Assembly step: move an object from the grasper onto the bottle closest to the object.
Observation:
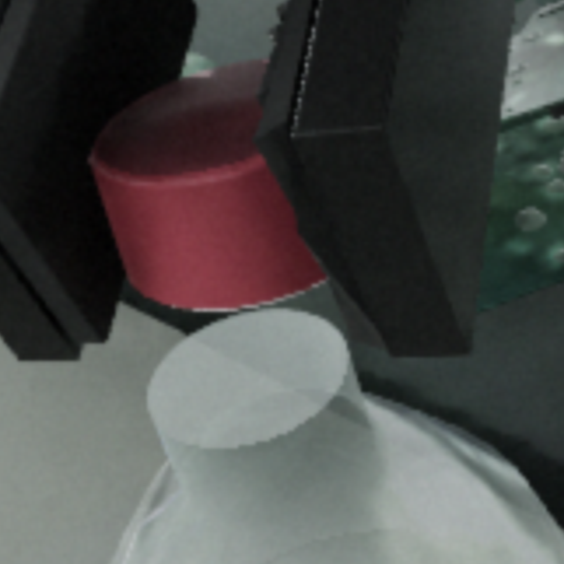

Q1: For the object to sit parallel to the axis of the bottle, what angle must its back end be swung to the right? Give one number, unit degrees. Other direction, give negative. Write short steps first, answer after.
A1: Bottom at (254,242)
10 mm back along its center line: (228,151)
If it were straight, that would be at (225,156)
The difference has a component of 4.8 px to the right
At about 10.9 px/mm, that's 4.8 / 10.9 = 0.4 mm
Its back end leans asin(0.4 / 10) = 2° that way, so its bottom points to the left
Answer: -2

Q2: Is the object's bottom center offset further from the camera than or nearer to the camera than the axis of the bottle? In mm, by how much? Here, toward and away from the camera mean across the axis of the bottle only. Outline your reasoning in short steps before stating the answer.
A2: Bottom at (254,242), bottle at (245,374)
Gap along the axis ≈ 18.3 mm
Pushed straight on, it lands at (303,385)
Its miss has a component of 28.3 px nearer to the camera
Scale that way ≈ 6.05 px/mm
Offset = 28.3 / 6.05 = 4.7 mm
Answer: 4.7 mm nearer

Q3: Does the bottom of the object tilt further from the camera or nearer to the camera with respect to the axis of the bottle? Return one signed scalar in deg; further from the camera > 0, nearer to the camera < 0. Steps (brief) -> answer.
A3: Bottom at (254,242)
10 mm back along its center line: (228,151)
If it were straight, that would be at (225,156)
The difference has a component of 4.0 px further from the camera
At about 5.19 px/mm, that's 4.0 / 5.19 = 0.8 mm
Its back end leans asin(0.8 / 10) = 5° that way, so its bottom points nearer to the camera
Answer: -5
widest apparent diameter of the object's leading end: 267 px
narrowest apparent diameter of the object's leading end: 126 px
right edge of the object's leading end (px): (383,204)
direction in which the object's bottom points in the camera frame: [0.31, 0.86, 0.41]
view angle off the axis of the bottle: 52°
